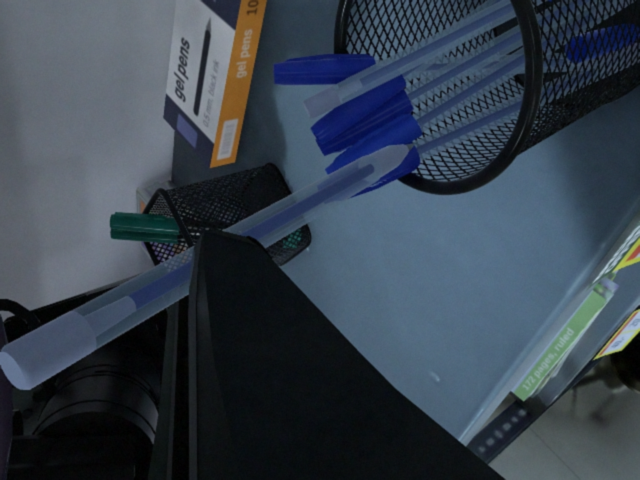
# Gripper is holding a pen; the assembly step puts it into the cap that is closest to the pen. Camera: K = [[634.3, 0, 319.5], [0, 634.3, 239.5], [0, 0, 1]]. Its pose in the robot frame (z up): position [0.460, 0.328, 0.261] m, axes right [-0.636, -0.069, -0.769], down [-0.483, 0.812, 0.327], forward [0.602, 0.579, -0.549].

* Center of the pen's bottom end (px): [413, 144]
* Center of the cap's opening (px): [576, 49]
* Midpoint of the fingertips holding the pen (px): [250, 265]
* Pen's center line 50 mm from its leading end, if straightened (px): [276, 193]
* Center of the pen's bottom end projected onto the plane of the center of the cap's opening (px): [575, 87]
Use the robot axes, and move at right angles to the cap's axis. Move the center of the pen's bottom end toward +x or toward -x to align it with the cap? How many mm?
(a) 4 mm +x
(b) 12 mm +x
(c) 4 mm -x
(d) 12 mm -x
a
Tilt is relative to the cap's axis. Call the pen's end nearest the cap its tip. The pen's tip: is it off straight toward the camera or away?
Away, by 14.9°.
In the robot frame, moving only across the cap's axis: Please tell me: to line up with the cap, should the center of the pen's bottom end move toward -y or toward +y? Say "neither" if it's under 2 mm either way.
-y
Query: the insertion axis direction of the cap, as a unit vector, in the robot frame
[0.00, 0.00, -1.00]
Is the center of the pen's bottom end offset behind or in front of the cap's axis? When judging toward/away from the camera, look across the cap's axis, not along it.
Behind
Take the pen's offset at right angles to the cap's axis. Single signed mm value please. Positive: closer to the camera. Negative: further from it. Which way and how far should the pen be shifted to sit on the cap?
4
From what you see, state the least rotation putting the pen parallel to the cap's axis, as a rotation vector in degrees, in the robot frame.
[-5, 15, 0]
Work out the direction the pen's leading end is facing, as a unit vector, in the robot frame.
[0.26, 0.08, -0.96]
